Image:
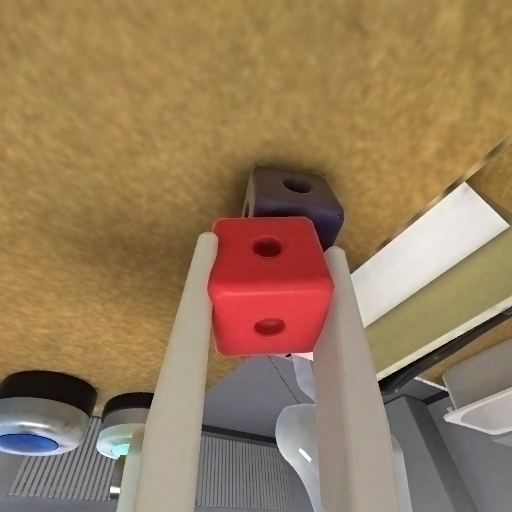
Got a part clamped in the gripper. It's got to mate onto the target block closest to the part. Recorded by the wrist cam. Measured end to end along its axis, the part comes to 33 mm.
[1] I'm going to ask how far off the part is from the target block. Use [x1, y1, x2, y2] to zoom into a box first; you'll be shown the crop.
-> [90, 110, 400, 420]
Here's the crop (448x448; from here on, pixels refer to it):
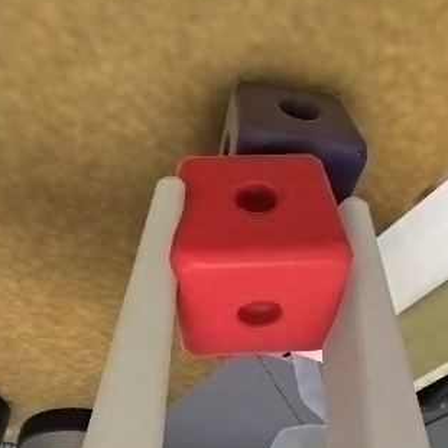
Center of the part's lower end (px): (247, 205)
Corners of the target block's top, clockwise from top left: (243, 134), (373, 153), (329, 246), (220, 235)
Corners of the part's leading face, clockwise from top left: (178, 153), (319, 150), (303, 246), (188, 250)
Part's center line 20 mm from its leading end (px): (254, 264)
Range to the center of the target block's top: 11.2 cm
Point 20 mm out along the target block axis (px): (305, 251)
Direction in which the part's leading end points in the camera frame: [-0.06, -0.66, 0.75]
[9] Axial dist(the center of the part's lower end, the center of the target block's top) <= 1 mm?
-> No
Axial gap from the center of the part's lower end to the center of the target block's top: 4 mm
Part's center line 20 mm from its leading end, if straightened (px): (254, 263)
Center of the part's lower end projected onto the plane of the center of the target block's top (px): (246, 196)
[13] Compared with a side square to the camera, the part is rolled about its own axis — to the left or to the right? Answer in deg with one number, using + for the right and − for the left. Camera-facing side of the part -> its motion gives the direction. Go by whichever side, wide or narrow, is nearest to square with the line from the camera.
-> +6
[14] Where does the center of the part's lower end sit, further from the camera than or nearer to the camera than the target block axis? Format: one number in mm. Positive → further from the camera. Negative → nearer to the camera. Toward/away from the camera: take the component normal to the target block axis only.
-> -3
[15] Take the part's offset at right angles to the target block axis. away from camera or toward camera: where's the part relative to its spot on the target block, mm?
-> toward camera, 3 mm
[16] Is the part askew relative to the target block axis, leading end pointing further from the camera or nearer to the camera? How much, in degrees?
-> 1° nearer
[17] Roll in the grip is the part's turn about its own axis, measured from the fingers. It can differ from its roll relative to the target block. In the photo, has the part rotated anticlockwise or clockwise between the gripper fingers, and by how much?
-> It has rotated 9° anticlockwise between the fingers.
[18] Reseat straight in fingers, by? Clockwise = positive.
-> +9°
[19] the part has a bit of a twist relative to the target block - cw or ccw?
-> ccw
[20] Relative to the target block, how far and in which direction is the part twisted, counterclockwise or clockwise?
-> It's twisted 11° counterclockwise.
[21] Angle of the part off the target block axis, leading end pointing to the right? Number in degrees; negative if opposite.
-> 0
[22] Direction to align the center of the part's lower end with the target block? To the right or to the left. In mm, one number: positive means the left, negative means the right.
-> -12
